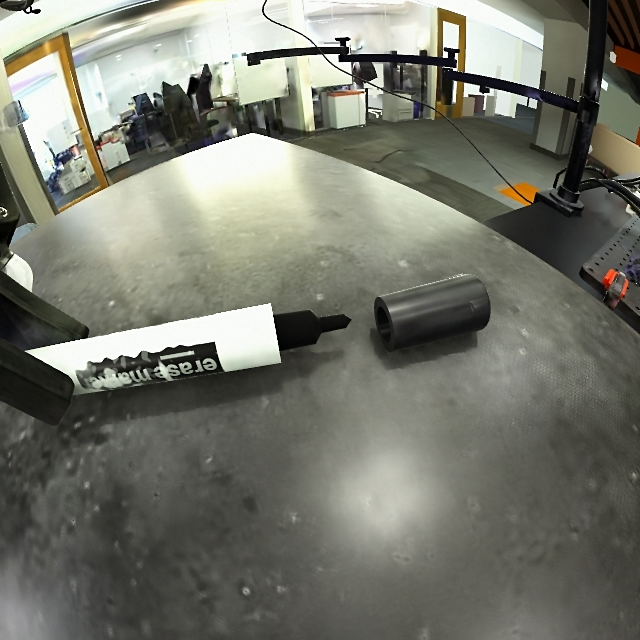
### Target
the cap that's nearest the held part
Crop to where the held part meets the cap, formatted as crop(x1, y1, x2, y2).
crop(220, 210, 420, 410)
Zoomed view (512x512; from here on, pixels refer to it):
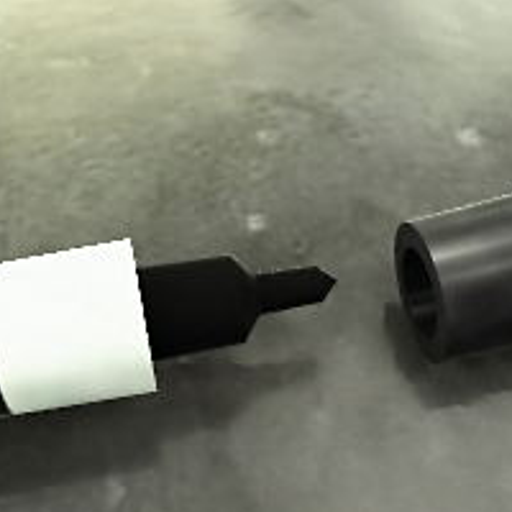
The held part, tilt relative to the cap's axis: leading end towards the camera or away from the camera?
away
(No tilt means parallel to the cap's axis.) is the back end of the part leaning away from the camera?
no
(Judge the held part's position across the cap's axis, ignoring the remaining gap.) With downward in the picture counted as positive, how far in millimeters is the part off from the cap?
-3.5 mm
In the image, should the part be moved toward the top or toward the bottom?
Bottom
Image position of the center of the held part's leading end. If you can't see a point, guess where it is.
(337, 280)
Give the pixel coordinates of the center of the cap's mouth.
(419, 293)
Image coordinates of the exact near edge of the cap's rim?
(433, 291)
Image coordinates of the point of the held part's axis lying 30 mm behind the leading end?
(58, 330)
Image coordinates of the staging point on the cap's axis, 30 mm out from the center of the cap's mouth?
(152, 356)
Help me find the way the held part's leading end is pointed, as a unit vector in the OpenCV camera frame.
[0.97, -0.17, 0.15]
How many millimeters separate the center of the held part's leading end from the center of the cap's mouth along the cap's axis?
9.0 mm
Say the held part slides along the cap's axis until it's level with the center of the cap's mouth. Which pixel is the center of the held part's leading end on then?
(414, 262)
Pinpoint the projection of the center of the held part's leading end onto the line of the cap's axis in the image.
(342, 312)
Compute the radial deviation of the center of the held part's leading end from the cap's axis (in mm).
3.6 mm
